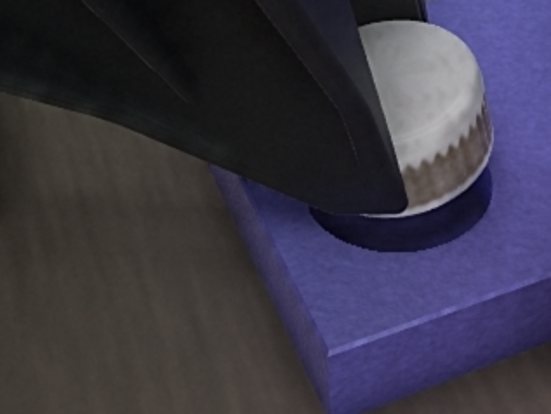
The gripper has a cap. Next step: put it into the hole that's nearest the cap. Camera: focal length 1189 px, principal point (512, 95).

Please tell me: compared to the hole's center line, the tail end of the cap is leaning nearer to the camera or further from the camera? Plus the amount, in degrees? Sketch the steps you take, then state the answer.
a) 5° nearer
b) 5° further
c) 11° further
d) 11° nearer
Bottom at (400, 146)
10 mm back along its center line: (389, 102)
If it were straight, that would be at (401, 98)
The difference has a component of 3.5 px nearer to the camera
At about 4.05 px/mm, that's 3.5 / 4.05 = 0.9 mm
Its tail end leans asin(0.9 / 10) = 5° that way, so its bottom points further from the camera
Answer: a
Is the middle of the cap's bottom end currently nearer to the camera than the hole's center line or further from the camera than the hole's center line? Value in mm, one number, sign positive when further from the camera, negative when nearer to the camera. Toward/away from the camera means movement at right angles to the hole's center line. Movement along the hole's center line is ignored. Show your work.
Bottom at (400, 146), hole at (398, 183)
Gap along the axis ≈ 5.9 mm
Pushed straight in, it lands at (400, 173)
Its miss has a component of 10.4 px further from the camera
Scale that way ≈ 4.17 px/mm
Offset = 10.4 / 4.17 = 2.5 mm
Answer: +2.5
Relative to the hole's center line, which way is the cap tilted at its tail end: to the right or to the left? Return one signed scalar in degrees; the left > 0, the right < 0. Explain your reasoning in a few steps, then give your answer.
Bottom at (400, 146)
10 mm back along its center line: (389, 102)
If it were straight, that would be at (401, 98)
The difference has a component of 11.2 px to the left
At about 6.42 px/mm, that's 11.2 / 6.42 = 1.7 mm
Its tail end leans asin(1.7 / 10) = 10° that way, so its bottom points to the right
Answer: +10
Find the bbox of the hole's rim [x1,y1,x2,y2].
[303, 122, 492, 252]
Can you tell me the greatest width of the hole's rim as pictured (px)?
190
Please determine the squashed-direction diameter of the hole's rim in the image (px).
129
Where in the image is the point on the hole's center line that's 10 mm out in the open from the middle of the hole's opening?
(398, 137)
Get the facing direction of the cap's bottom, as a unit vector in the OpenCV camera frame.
[0.11, 0.71, 0.70]
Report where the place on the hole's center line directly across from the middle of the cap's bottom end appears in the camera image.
(398, 156)
